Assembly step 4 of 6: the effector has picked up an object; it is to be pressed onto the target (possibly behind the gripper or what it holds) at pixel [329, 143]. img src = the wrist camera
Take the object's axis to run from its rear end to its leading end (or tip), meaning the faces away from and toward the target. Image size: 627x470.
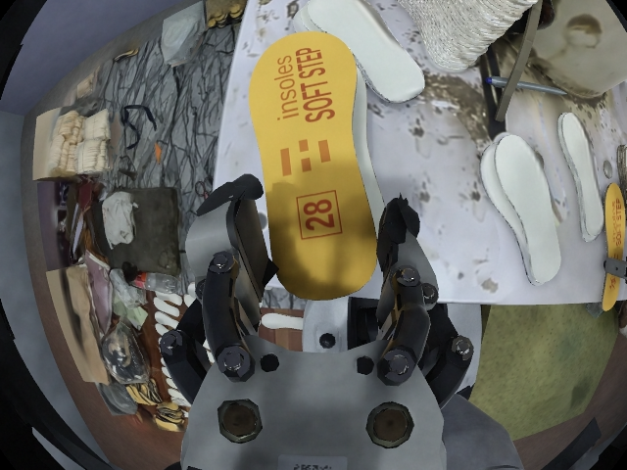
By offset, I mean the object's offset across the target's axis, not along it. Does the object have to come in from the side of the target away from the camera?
No

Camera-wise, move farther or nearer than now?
Farther

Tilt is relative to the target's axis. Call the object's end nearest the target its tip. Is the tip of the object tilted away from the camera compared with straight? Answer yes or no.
no

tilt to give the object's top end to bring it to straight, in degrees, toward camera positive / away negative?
+13°

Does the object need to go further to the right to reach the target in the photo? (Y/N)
Y

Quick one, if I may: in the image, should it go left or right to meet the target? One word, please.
right
